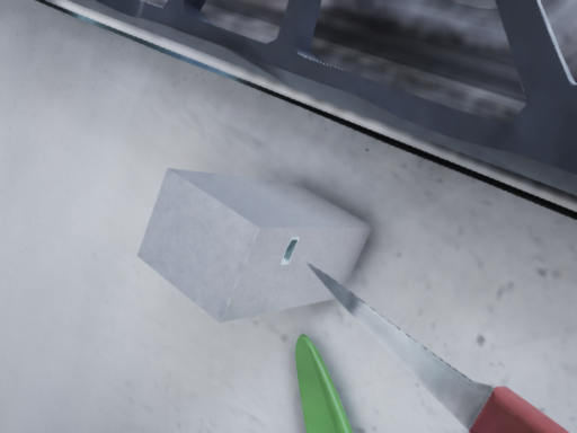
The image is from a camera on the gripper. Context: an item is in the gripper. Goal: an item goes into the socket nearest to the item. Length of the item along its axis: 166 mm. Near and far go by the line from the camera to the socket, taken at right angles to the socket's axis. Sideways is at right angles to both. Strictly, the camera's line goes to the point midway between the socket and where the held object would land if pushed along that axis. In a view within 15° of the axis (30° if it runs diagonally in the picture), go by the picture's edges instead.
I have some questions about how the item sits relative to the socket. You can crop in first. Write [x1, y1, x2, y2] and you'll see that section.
[260, 210, 390, 340]
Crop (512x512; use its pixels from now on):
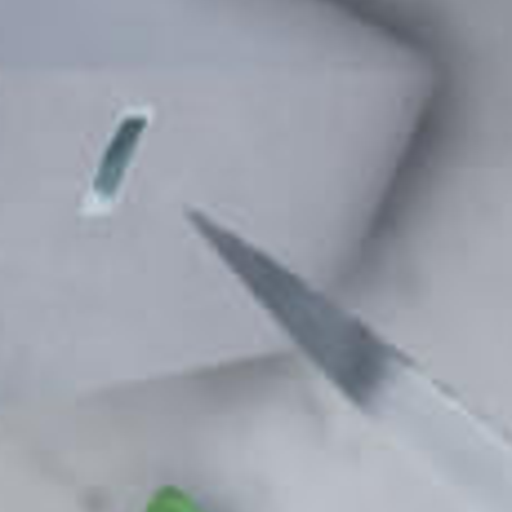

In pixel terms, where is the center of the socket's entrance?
[115, 161]

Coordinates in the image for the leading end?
[180, 204]

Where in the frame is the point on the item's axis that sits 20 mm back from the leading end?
[311, 317]

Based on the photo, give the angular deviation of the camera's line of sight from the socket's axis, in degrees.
61°

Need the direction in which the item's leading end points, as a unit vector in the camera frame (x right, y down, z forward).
[-0.49, -0.39, 0.78]

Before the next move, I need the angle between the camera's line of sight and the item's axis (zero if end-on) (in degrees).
43°

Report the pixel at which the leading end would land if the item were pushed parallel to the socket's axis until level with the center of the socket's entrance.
[116, 163]

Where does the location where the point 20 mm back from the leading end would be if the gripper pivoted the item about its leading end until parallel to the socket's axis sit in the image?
[364, 322]

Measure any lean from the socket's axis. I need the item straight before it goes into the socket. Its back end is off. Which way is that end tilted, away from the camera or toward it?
Toward the camera.

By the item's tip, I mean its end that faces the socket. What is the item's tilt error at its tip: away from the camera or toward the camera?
The tip is off by 20° away from the camera.

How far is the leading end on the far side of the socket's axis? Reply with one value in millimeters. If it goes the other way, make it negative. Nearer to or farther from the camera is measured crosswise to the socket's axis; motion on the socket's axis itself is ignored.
0.3
